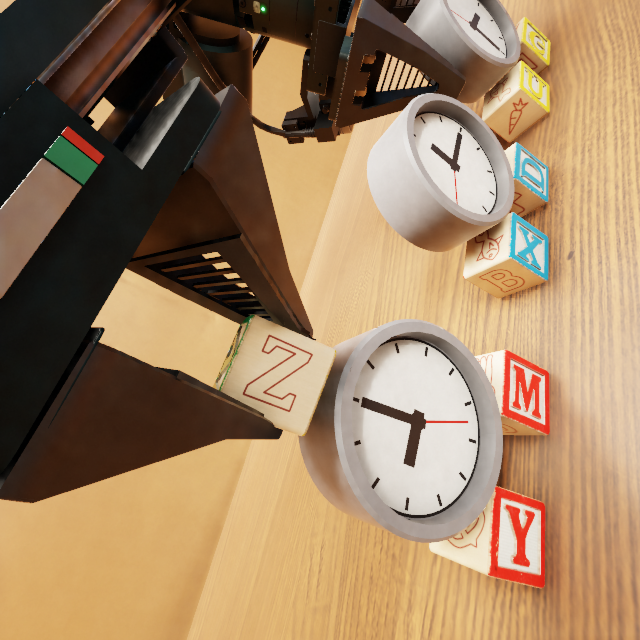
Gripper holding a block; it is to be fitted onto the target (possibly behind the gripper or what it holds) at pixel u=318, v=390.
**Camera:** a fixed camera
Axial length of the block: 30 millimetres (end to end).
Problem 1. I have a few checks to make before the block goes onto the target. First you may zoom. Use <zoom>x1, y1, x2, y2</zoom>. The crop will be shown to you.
<zoom>200, 310, 370, 480</zoom>
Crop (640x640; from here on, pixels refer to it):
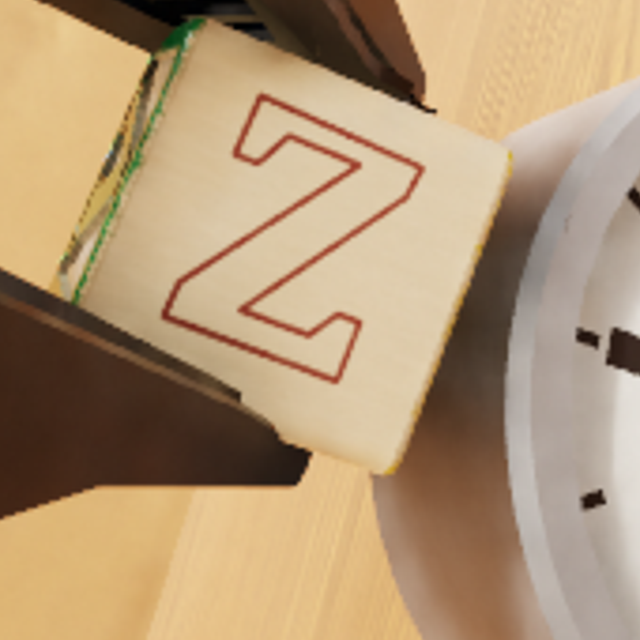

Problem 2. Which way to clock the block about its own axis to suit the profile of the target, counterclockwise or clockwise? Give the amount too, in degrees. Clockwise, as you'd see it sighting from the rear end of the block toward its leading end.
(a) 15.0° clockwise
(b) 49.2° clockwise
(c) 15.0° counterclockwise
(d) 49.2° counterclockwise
c

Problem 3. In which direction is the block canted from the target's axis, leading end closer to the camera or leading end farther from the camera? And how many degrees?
Closer, 3.1°

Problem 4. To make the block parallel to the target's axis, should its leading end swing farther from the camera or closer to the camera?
Farther

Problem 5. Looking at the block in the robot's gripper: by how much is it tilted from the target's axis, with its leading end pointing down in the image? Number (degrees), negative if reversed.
+0.4

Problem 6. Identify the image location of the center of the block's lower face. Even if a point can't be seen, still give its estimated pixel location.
[411, 291]

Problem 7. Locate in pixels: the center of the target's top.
[444, 301]

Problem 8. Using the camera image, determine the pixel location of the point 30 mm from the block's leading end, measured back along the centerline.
[110, 173]

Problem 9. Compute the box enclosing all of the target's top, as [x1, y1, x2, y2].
[355, 189, 548, 396]

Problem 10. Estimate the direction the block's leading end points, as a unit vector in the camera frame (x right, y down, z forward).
[0.88, 0.40, 0.27]

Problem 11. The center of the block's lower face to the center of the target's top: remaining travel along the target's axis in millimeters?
3.7 mm

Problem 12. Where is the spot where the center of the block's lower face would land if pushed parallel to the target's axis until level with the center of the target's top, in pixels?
[445, 304]
